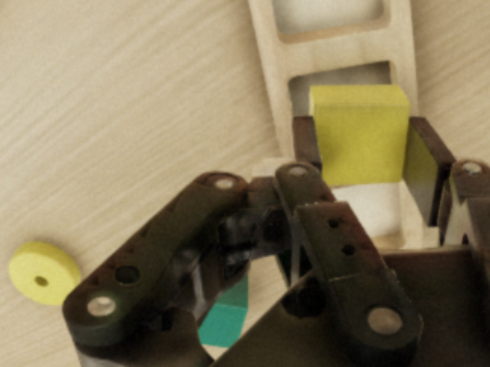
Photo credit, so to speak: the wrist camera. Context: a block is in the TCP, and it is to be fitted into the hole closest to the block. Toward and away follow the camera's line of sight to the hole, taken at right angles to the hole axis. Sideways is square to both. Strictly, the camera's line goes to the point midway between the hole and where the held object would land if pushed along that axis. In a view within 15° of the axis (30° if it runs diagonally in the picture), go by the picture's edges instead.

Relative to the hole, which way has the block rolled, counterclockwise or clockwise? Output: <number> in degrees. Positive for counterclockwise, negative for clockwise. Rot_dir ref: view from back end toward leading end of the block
-10
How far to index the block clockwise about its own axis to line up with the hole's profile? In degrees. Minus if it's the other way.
-10
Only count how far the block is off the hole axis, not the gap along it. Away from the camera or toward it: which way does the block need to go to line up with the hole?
toward
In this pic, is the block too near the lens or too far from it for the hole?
Too far
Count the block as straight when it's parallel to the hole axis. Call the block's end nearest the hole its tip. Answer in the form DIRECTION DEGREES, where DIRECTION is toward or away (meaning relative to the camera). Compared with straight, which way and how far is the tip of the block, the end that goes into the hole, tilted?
away 3
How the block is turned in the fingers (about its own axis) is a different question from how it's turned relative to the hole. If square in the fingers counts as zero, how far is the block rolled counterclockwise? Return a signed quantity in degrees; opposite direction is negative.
+1
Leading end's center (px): [352, 124]
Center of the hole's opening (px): [347, 117]
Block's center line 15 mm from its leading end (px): [360, 143]
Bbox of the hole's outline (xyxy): [285, 59, 402, 170]
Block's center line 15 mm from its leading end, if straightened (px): [360, 145]
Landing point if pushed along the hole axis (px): [350, 118]
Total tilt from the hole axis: 3 degrees
